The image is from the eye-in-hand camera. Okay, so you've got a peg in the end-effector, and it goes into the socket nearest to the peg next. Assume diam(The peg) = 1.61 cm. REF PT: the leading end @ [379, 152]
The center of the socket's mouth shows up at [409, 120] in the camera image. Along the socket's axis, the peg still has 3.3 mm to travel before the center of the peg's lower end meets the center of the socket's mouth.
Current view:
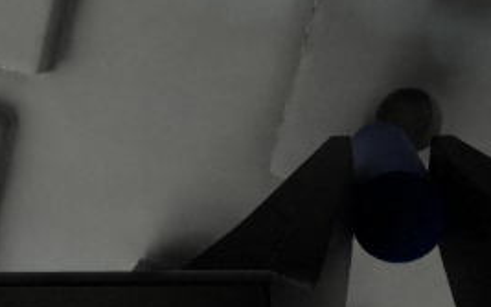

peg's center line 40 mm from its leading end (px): [394, 202]
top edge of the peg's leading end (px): [380, 121]
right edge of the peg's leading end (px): [411, 152]
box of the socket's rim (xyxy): [376, 88, 442, 152]
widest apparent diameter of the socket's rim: 66 px
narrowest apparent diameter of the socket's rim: 64 px
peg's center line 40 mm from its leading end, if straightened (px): [397, 200]
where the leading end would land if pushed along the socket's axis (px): [378, 150]
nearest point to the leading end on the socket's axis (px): [411, 122]
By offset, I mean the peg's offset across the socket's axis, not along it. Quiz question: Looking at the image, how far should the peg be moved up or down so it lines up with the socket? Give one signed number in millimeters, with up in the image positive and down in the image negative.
+8 mm
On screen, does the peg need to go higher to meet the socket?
Yes
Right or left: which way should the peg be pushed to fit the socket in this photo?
It should be pushed to the right.
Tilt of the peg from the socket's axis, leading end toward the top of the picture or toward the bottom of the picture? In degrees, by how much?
0°
